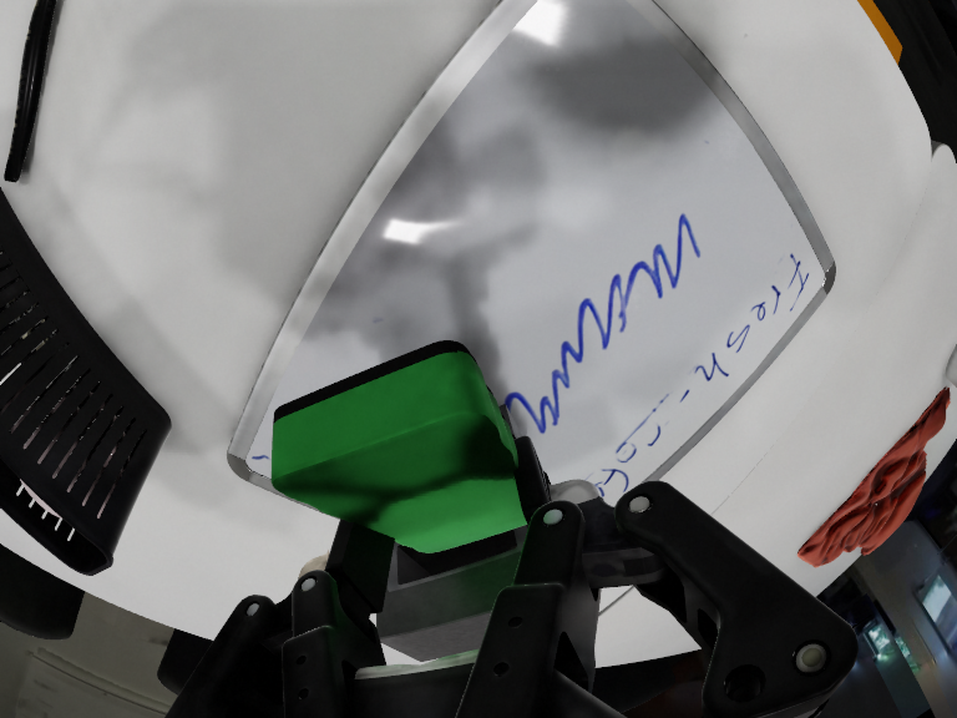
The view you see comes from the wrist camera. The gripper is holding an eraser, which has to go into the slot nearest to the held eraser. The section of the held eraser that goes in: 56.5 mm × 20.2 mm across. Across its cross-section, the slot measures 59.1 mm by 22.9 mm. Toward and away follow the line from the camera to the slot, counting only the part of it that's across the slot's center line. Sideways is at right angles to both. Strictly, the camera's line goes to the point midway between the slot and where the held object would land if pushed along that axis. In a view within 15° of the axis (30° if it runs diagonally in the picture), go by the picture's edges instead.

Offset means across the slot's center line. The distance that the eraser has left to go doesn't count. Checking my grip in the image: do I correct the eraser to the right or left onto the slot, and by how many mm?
Left, 19 mm

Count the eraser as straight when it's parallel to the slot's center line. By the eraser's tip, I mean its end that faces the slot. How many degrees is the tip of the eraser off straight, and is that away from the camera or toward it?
20°, away from the camera

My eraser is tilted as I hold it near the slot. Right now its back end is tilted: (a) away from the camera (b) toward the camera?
b
